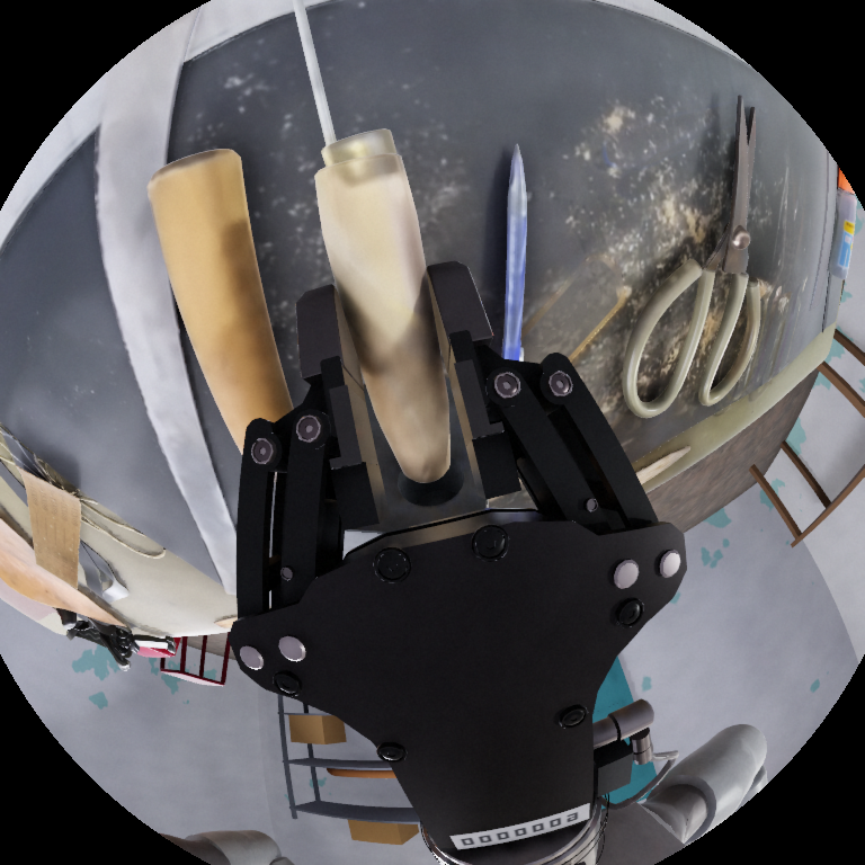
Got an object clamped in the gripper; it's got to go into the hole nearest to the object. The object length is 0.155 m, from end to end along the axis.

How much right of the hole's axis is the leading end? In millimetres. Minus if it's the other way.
-0.2

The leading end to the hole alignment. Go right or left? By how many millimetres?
Right, 0.2 mm

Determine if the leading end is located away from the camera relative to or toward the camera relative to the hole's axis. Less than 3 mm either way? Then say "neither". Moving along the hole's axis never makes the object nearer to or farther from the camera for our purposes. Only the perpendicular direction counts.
neither

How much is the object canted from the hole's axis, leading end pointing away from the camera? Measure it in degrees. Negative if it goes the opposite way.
-0.7
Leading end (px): (427, 468)
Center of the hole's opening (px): (430, 478)
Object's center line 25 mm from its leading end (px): (412, 410)
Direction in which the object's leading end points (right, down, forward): [0.16, 0.71, 0.69]
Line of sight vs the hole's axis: 38.2°
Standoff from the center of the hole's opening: 2.8 mm
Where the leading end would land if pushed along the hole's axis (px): (428, 473)
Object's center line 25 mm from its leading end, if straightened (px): (413, 411)
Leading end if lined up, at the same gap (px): (429, 473)
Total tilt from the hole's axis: 0.8°
